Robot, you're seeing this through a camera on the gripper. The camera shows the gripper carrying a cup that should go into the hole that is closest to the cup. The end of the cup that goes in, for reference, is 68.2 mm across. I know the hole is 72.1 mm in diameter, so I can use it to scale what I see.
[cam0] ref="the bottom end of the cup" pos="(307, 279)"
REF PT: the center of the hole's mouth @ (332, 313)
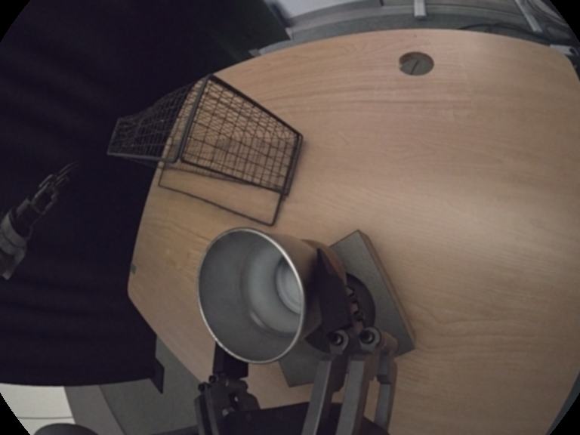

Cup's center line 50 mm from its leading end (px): (274, 289)
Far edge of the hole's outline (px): (295, 318)
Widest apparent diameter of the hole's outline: 84 px
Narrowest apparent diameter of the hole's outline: 80 px
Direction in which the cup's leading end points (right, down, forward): [0.49, 0.10, 0.86]
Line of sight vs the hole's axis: 23°
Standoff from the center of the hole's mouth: 6.8 mm
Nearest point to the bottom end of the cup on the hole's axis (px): (329, 314)
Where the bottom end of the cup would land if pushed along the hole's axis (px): (311, 279)

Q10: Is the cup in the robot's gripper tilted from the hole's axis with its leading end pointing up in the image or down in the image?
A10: Up

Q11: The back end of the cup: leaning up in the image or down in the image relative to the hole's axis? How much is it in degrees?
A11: Down, 7°

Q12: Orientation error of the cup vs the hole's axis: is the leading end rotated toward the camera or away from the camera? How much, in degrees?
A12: 0°

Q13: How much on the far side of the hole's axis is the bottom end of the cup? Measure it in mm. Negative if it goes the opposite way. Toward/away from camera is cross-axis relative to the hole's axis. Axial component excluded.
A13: 13.8

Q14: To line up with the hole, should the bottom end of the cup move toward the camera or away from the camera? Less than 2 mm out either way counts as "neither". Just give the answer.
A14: Toward

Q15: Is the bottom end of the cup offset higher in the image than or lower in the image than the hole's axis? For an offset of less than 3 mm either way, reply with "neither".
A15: Higher
